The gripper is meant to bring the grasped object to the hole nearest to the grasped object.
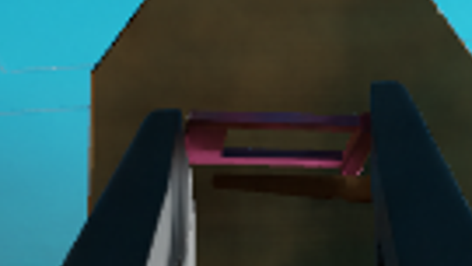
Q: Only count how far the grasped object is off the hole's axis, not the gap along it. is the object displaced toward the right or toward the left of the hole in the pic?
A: toward the left
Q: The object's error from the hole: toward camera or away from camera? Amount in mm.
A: Toward camera, 2.7 mm.
